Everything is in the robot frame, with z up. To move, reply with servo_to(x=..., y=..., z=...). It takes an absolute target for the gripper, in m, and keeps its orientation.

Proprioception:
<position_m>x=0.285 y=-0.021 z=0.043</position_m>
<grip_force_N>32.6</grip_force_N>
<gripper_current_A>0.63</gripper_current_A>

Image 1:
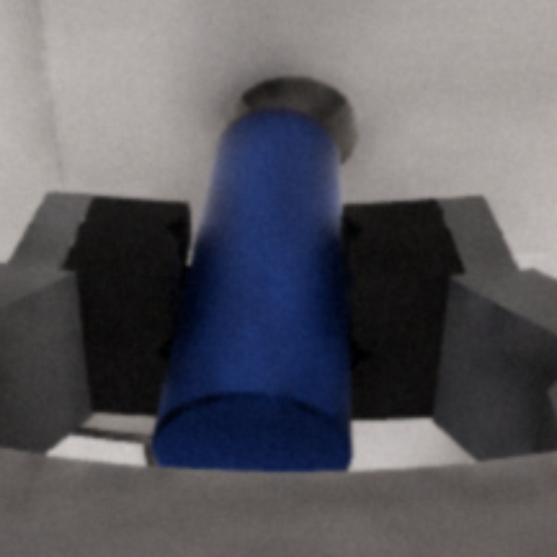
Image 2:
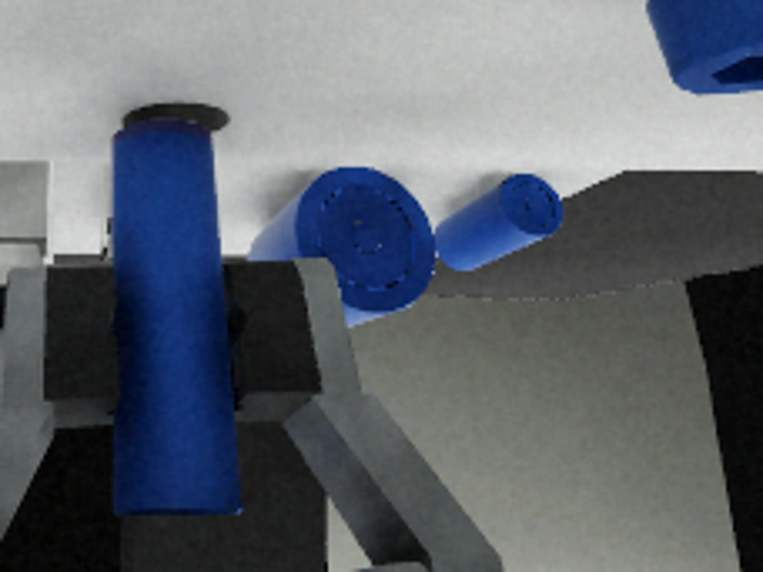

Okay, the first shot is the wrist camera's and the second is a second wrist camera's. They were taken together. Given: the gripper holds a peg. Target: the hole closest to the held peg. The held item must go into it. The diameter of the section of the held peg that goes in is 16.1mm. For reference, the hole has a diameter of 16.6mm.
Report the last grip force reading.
32.6 N
